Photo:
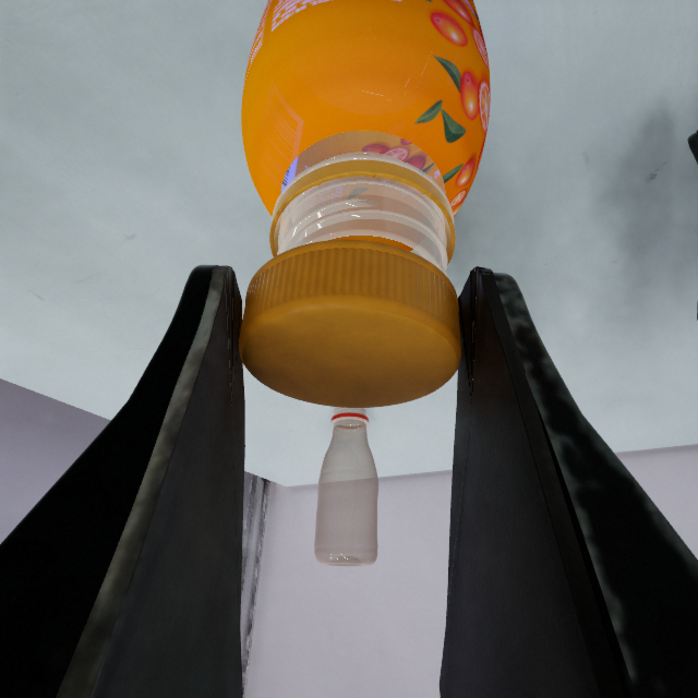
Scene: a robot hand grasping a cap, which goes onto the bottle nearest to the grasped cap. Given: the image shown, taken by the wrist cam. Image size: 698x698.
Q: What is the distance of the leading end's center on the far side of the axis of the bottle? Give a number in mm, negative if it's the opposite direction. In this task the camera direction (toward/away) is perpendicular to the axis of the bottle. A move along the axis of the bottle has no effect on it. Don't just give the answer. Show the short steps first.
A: Leading end at (351, 313), bottle at (361, 291)
Gap along the axis ≈ 7.1 mm
Pushed straight on, it lands at (352, 284)
Its miss has a component of 6.9 px towards the camera
Scale that way ≈ 3.13 px/mm
Offset = 6.9 / 3.13 = 2.2 mm
Answer: -2.2

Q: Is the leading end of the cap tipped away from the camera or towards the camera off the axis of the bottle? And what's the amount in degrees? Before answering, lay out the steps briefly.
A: Leading end at (351, 313)
10 mm back along its center line: (349, 359)
If it were straight, that would be at (350, 359)
The difference has a component of 0.4 px away from the camera
At about 2.73 px/mm, that's 0.4 / 2.73 = 0.1 mm
Its back end leans asin(0.1 / 10) = 1° that way, so its leading end points towards the camera
Answer: towards, 1 degree

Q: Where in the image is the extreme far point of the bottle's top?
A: (359, 335)

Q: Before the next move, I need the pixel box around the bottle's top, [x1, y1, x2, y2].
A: [279, 230, 443, 335]

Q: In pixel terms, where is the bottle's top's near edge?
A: (363, 229)

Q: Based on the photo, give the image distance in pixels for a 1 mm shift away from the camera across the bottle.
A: 3.1
